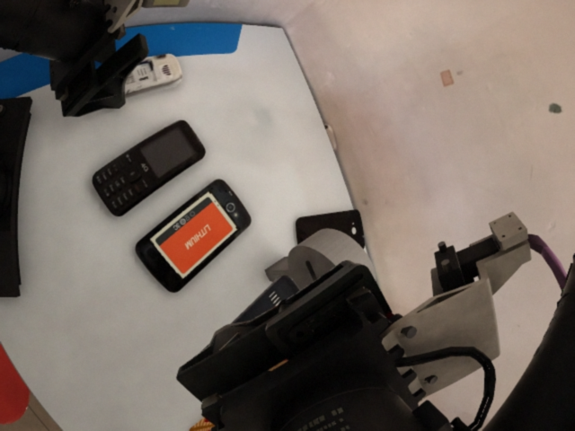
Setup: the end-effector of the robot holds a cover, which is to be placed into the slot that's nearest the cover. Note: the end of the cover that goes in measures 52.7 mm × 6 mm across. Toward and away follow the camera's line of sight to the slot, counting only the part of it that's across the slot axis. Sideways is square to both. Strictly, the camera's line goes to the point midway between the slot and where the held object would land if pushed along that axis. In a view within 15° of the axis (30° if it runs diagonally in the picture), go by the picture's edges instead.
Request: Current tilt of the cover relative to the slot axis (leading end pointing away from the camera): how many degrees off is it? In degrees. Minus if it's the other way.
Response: 6

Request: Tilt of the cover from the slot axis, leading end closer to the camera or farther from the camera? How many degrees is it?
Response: farther, 6°

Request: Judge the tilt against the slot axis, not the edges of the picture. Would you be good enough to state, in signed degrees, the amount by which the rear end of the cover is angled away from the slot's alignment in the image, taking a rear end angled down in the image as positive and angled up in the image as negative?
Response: +9°

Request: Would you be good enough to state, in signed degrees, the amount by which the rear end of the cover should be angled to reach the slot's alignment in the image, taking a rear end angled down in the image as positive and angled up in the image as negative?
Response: -9°

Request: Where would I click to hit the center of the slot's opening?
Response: [317, 285]

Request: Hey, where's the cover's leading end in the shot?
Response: [300, 292]

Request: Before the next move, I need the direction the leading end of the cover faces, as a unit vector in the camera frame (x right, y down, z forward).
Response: [0.59, -0.48, 0.65]

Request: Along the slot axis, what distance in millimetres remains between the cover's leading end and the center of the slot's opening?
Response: 18.0 mm

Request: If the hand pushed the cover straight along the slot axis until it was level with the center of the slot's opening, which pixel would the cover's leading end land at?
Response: [313, 281]
